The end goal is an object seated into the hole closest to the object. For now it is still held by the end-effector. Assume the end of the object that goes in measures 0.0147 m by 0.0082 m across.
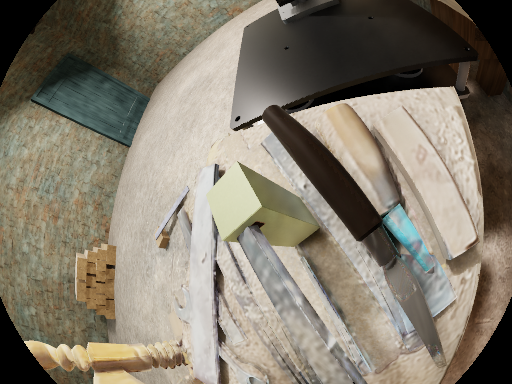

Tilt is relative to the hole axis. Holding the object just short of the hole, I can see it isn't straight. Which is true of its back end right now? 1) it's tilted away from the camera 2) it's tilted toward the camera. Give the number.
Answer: 1

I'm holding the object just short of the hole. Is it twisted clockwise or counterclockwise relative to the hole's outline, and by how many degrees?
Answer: Counterclockwise, 16 degrees.

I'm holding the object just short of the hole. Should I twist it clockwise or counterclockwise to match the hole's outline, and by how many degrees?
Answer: Clockwise, 16 degrees.

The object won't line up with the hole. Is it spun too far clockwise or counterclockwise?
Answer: It's spun 16° too far counterclockwise.

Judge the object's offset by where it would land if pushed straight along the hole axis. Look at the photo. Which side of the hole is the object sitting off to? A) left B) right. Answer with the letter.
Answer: A

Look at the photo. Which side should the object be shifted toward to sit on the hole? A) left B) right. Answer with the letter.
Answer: B

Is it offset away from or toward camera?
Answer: Toward

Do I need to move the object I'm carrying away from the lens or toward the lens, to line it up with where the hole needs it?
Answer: I need to move it away from the lens.

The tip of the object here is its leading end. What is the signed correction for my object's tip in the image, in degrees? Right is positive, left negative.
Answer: 5°

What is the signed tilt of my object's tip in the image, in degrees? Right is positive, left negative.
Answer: -5°

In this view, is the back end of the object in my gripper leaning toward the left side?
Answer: No
